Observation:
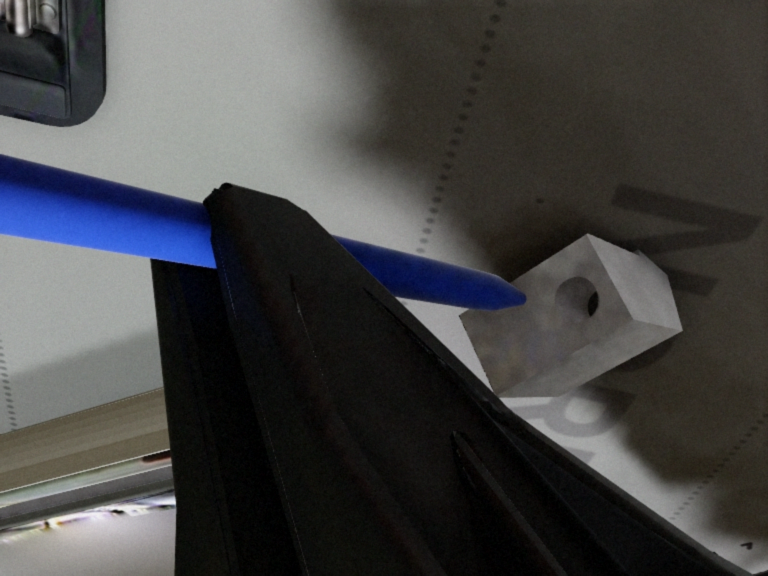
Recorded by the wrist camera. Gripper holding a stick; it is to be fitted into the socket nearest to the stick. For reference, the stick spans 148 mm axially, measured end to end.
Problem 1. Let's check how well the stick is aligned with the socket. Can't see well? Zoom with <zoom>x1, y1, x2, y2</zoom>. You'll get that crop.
<zoom>390, 180, 600, 390</zoom>
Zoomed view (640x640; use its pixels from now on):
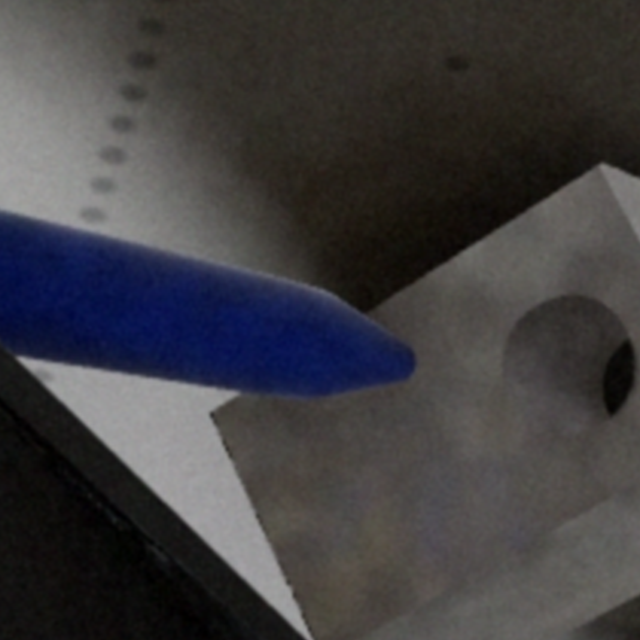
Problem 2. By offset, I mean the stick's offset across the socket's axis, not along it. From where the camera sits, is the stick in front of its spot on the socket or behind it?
behind
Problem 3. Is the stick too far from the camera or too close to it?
Too far from the camera, by 7.5 mm.
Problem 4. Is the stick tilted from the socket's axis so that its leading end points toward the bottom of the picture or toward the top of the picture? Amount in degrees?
Up, 0.5°
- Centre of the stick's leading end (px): (406, 363)
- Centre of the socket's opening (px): (567, 364)
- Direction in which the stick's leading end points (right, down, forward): [0.59, 0.10, 0.80]
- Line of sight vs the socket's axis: 22.6°
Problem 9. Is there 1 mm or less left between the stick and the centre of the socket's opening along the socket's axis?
No
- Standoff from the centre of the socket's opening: 5.1 mm
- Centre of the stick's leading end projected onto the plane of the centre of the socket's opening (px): (444, 371)
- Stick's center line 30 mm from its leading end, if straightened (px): (135, 305)
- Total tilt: 0.5°
